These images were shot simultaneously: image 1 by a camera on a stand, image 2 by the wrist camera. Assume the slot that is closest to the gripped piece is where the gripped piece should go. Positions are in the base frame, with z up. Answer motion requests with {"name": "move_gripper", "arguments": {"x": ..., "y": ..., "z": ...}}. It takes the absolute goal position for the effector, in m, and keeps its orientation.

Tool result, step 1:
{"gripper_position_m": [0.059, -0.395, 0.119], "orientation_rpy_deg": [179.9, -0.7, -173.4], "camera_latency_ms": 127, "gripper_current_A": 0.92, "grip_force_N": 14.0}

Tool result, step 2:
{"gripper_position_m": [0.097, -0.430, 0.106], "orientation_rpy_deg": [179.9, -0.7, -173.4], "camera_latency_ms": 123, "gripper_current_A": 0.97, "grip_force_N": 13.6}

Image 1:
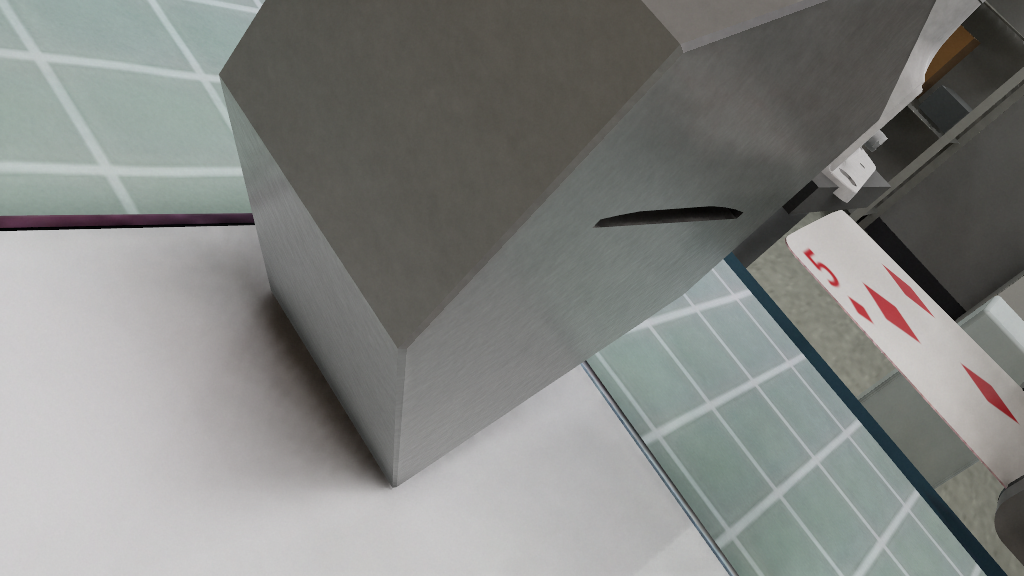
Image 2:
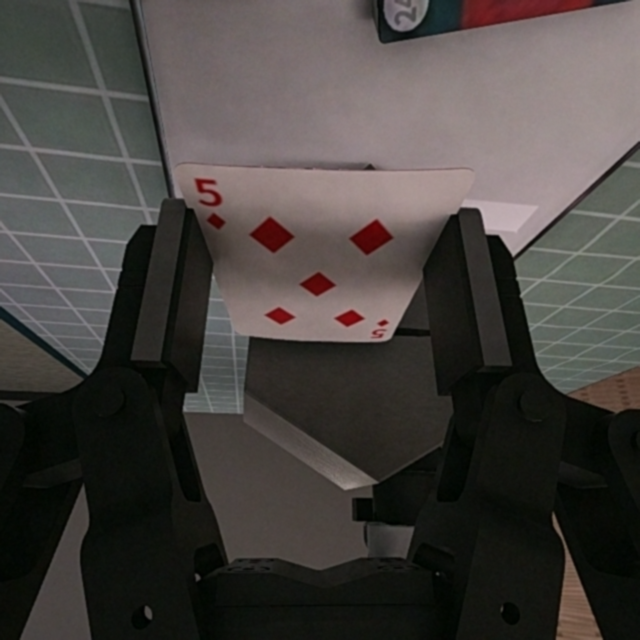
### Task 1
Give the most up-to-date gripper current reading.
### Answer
0.97 A
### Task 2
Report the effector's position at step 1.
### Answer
[0.059, -0.395, 0.119]
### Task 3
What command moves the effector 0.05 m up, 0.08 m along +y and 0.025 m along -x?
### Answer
{"name": "move_gripper", "arguments": {"x": 0.072, "y": -0.350, "z": 0.156}}
